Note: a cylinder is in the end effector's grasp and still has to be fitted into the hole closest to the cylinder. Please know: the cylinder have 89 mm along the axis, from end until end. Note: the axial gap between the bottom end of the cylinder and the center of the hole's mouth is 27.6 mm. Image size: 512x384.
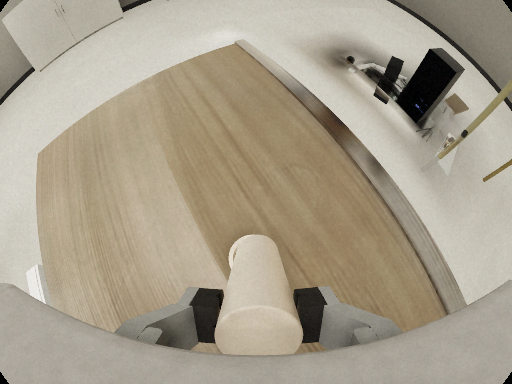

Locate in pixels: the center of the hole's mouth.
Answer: (252, 258)
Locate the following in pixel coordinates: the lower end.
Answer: (257, 254)
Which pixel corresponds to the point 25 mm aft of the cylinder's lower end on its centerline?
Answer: (257, 268)
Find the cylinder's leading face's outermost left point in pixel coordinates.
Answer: (236, 254)
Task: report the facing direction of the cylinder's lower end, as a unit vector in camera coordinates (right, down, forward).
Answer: [0.01, -0.06, 1.00]
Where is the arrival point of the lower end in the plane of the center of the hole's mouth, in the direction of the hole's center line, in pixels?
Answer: (257, 257)
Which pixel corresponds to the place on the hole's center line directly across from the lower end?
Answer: (252, 255)
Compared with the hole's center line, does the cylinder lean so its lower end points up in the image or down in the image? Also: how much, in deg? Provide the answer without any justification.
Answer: up, 25 degrees
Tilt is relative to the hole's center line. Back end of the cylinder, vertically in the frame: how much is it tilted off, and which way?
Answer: 25°, down
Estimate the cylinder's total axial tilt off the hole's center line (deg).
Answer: 25 degrees
